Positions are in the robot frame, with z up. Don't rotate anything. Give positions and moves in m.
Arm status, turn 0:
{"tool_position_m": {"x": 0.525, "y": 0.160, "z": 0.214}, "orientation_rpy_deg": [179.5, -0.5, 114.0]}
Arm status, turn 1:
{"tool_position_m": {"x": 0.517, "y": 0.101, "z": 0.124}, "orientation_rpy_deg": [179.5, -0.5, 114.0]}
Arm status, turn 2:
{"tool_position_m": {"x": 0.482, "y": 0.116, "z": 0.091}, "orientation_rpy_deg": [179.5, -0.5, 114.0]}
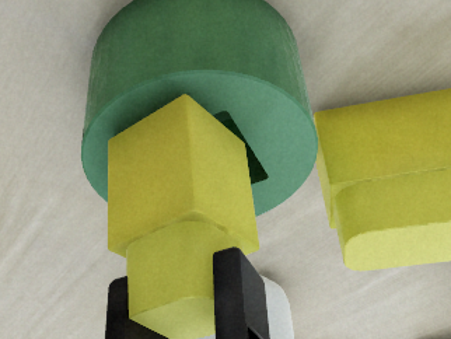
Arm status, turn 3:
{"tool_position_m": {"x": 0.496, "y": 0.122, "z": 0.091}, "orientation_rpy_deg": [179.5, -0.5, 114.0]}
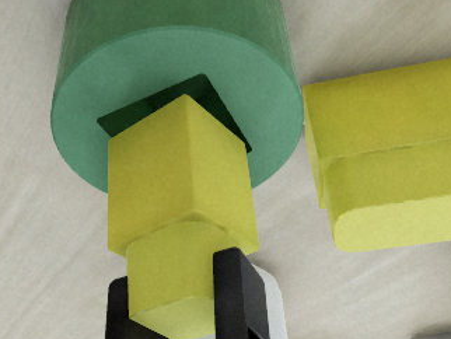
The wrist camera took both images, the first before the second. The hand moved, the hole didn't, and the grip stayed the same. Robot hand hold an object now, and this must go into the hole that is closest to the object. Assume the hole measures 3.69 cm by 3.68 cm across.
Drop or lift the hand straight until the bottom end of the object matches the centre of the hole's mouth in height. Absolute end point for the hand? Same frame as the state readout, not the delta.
{"x": 0.496, "y": 0.122, "z": 0.089}

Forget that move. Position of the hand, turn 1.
{"x": 0.517, "y": 0.101, "z": 0.124}
